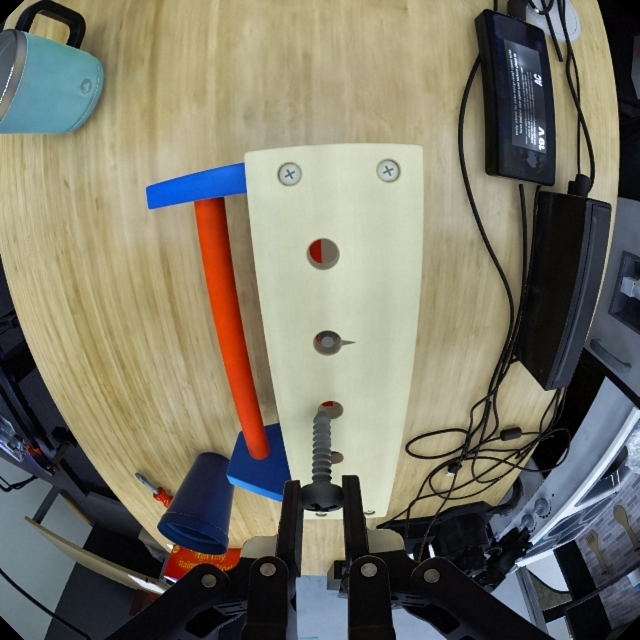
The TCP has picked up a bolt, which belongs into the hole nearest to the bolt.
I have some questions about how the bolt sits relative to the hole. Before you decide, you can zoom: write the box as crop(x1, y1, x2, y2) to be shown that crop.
crop(270, 390, 370, 490)
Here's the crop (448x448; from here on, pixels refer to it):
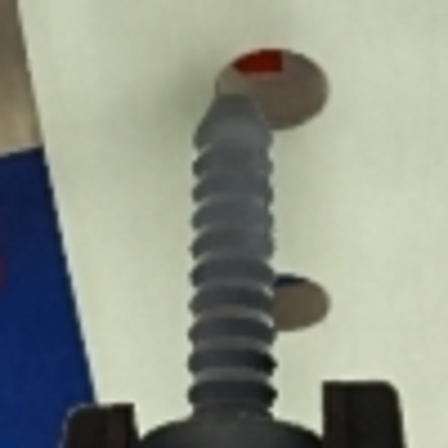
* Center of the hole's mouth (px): [272, 91]
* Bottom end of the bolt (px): [233, 106]
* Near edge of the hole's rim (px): [273, 51]
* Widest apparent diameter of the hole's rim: 106 px
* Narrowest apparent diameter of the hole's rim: 77 px
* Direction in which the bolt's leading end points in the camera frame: [0.01, -0.62, 0.78]
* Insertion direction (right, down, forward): [0.03, -0.43, 0.90]
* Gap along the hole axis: 3 mm
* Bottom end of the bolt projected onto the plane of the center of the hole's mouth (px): [233, 91]
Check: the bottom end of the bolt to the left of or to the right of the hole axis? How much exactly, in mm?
Left, 4 mm
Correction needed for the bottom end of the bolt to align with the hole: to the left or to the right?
Right
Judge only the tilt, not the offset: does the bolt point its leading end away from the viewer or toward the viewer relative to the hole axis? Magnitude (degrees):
Toward, 13 degrees
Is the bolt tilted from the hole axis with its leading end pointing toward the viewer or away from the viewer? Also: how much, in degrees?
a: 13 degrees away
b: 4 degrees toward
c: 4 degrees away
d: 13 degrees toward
d
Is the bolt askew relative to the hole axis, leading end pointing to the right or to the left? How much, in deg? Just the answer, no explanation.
Left, 1 degree
